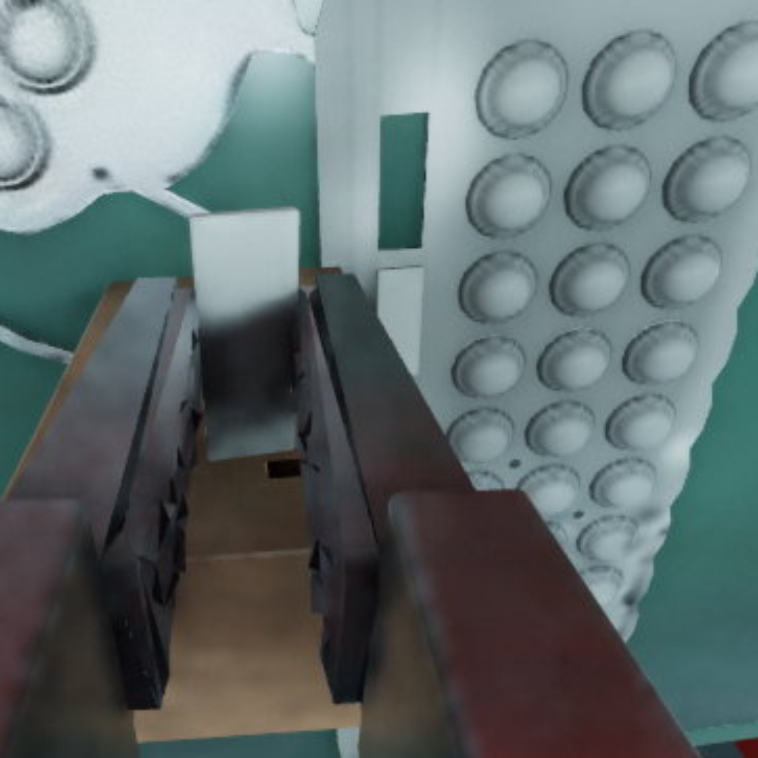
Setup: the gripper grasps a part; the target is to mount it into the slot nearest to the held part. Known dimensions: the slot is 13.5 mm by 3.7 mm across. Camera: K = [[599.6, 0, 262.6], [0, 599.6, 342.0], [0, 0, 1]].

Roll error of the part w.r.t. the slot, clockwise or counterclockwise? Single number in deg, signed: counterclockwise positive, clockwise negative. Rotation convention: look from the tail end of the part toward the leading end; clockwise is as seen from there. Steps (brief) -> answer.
Across its leading end, its midline runs from [207, 458] to [294, 446]
Matched to the slot, that would run from [207, 453] to [295, 451]
So it's rolled about 9° counterclockwise
So: 9
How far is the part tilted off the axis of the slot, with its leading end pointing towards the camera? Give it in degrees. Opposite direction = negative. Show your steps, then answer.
If it were straight, the part would be seen about 51° from end-on
It's seen about 50° from end-on
Its tail end leans 51 - 50 = 1° closer to the camera, so its leading end points farther from the camera
So: -1
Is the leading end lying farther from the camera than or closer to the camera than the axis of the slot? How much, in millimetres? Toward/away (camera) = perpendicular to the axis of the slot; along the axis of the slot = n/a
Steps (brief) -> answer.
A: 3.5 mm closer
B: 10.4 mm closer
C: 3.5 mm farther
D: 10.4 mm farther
Leading end at [251, 452], slot at [313, 466]
Gap along the axis ≈ 5.9 mm
Pushed straight in, it lands at [254, 487]
Its miss has a component of 17.1 px closer to the camera
Scale that way ≈ 4.94 px/mm
Offset = 17.1 / 4.94 = 3.5 mm
So: A
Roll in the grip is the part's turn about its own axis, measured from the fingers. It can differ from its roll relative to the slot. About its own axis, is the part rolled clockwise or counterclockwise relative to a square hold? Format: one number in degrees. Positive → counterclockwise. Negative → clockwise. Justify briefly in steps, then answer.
Across its leading end, its midline runs from [207, 458] to [294, 446]
Square in the fingers, that would run from [207, 453] to [295, 451]
So it's rolled about 10° counterclockwise
So: 10
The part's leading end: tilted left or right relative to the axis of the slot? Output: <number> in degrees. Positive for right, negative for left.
-3
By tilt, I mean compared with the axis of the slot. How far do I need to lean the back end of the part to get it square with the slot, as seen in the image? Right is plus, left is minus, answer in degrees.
-3°
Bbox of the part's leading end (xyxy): [207, 443, 295, 462]
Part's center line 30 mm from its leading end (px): [245, 230]
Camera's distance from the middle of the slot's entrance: 8.6 cm
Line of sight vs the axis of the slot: 50°
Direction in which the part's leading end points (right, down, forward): [0.01, 0.87, 0.50]
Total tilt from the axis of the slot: 3°
